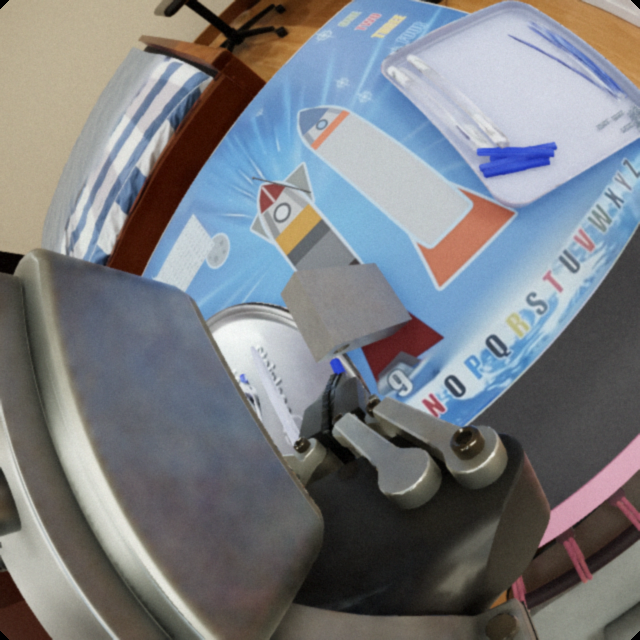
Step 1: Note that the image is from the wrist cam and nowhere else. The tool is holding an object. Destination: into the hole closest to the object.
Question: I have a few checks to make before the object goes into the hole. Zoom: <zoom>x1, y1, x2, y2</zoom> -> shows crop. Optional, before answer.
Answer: <zoom>280, 300, 380, 400</zoom>
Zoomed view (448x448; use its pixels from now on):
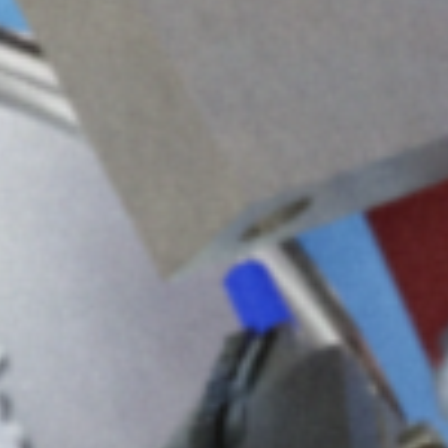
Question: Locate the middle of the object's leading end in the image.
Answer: (241, 268)
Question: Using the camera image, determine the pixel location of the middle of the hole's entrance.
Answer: (276, 220)
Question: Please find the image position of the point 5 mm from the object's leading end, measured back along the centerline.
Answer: (257, 302)
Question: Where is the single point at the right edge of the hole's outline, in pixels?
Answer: (313, 199)
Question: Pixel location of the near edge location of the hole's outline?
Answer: (272, 212)
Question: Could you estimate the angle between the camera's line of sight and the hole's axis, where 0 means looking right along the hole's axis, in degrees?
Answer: 78°
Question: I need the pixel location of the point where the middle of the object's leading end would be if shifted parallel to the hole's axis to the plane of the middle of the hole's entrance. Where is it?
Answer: (227, 243)
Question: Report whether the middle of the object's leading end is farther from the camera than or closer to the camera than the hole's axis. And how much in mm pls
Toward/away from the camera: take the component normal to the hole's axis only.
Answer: Can't tell exactly from this view: probably between 9.0 mm closer and 4.0 mm farther. I'd look again from closer, or from another side.
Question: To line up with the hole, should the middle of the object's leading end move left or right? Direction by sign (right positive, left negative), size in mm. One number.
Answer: 6.7
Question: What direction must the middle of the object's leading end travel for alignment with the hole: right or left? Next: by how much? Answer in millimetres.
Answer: right, 6.7 mm
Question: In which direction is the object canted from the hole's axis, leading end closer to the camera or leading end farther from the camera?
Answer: farther
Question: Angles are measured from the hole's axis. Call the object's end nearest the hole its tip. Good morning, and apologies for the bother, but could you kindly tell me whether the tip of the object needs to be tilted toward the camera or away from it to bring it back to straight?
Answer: Toward
